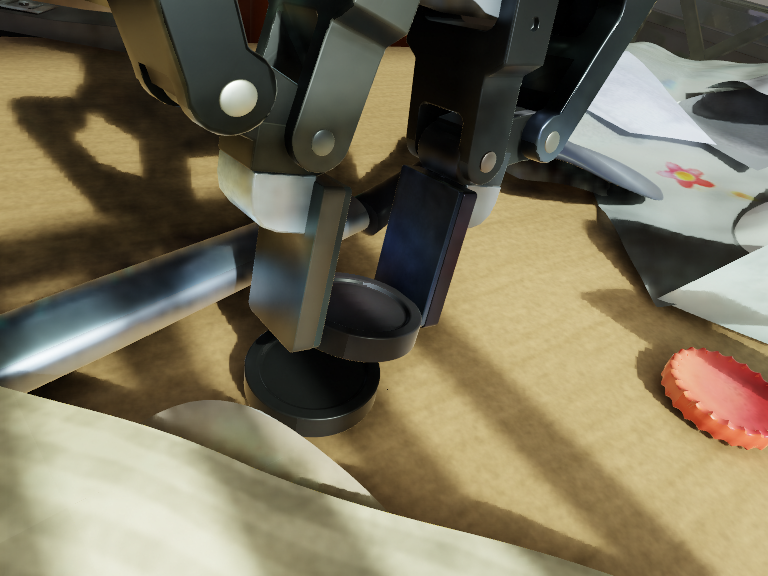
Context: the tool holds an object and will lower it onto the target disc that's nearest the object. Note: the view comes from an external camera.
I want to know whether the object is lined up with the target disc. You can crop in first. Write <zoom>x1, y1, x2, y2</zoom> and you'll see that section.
<zoom>190, 180, 490, 480</zoom>
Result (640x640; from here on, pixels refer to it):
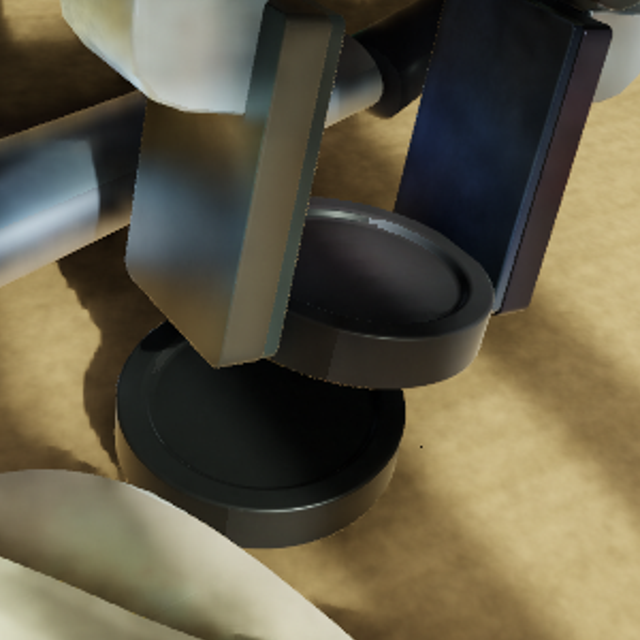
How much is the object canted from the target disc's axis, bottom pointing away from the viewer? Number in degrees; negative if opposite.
-12.7
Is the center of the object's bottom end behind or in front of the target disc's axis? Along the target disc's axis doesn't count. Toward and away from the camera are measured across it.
behind
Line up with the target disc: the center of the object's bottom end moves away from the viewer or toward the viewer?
toward
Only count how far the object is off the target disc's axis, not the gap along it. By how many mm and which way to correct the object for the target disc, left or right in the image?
7 mm left
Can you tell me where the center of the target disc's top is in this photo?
x=264, y=393
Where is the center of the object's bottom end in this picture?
x=345, y=309
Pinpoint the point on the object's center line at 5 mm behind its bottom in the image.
x=355, y=271
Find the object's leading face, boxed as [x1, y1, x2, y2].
[206, 242, 478, 391]
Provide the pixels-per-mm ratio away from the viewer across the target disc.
6.7
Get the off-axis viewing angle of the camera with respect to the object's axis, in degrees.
61.1°
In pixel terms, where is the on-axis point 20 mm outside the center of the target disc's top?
x=283, y=255
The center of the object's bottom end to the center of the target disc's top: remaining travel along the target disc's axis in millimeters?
6 mm
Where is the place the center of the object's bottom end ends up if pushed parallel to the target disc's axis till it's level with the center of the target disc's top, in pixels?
x=338, y=345
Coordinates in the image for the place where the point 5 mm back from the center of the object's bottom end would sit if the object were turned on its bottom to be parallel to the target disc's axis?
x=351, y=276
